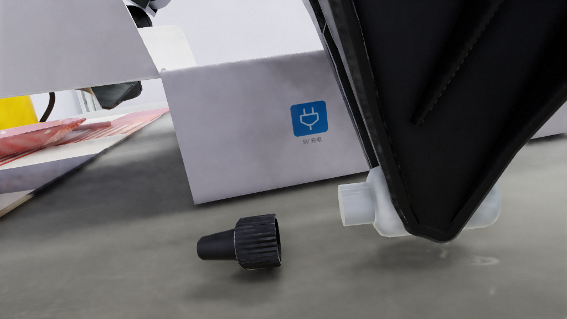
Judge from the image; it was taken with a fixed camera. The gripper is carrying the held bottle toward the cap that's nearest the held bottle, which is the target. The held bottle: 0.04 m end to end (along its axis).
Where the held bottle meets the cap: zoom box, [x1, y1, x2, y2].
[250, 120, 420, 290]
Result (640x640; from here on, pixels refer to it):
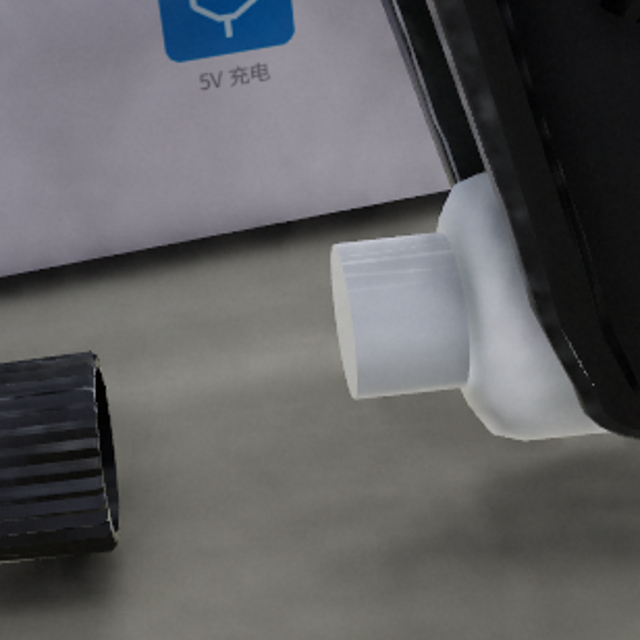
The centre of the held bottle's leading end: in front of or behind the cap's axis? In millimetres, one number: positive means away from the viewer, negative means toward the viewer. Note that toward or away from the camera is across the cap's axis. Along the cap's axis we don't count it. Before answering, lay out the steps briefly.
Leading end at (343, 321), cap at (107, 448)
Gap along the axis ≈ 19.5 mm
Pushed straight in, it lands at (92, 353)
Its miss has a component of 3.6 px toward the viewer
Scale that way ≈ 1.11 px/mm
Offset = 3.6 / 1.11 = 3.2 mm
Answer: -3.2
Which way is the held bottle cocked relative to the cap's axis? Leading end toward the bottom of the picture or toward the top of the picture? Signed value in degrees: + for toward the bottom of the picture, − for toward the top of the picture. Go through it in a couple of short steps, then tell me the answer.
Leading end at (343, 321)
10 mm back along its center line: (474, 306)
If it were straight, that would be at (473, 304)
The difference has a component of 2.0 px toward the bottom of the picture
At about 13.28 px/mm, that's 2.0 / 13.28 = 0.2 mm
Its back end leans asin(0.2 / 10) = 1° that way, so its leading end points toward the top of the picture
Answer: -1
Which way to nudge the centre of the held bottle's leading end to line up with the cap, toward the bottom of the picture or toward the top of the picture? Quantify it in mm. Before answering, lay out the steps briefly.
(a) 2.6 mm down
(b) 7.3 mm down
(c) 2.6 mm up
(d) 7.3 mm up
Leading end at (343, 321), cap at (107, 448)
Gap along the axis ≈ 19.5 mm
Pushed straight in, it lands at (92, 353)
Its miss has a component of 96.0 px toward the top of the picture
Scale that way ≈ 13.07 px/mm
Offset = 96.0 / 13.07 = 7.3 mm
Answer: b
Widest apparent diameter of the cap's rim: 167 px
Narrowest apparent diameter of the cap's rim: 14 px
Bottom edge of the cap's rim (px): (116, 532)
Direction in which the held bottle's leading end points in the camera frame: [-0.99, 0.12, 0.05]
